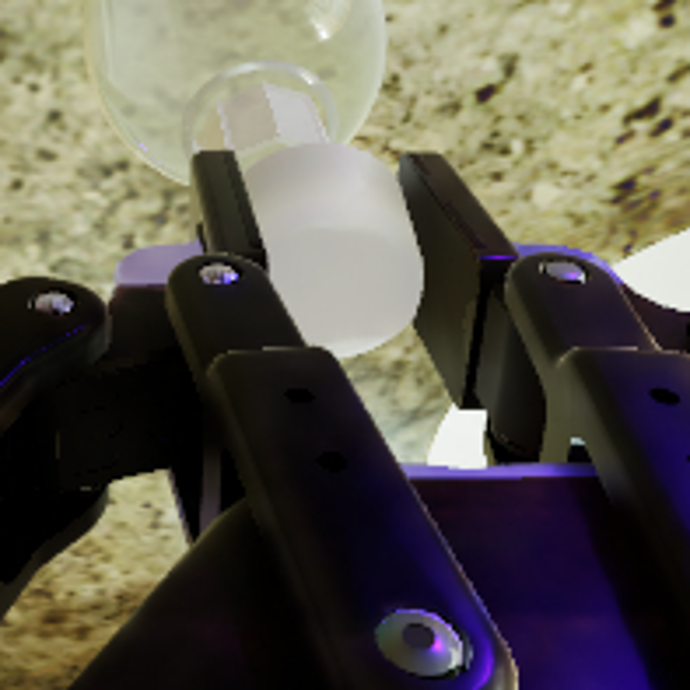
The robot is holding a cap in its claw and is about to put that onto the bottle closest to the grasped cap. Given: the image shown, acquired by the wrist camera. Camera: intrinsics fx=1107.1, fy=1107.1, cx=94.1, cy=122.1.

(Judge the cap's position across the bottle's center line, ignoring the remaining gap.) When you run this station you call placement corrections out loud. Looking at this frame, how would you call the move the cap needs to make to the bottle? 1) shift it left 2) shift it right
1
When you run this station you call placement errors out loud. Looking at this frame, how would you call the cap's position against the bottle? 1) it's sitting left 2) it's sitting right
2
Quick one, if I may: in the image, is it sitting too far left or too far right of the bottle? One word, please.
right
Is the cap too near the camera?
Yes
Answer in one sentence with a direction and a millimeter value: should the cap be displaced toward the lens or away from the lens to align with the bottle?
It should be displaced 2 mm away from the lens.
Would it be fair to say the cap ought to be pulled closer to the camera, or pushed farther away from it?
pushed
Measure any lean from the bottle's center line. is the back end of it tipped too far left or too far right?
left
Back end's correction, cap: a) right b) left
a
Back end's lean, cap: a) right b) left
b
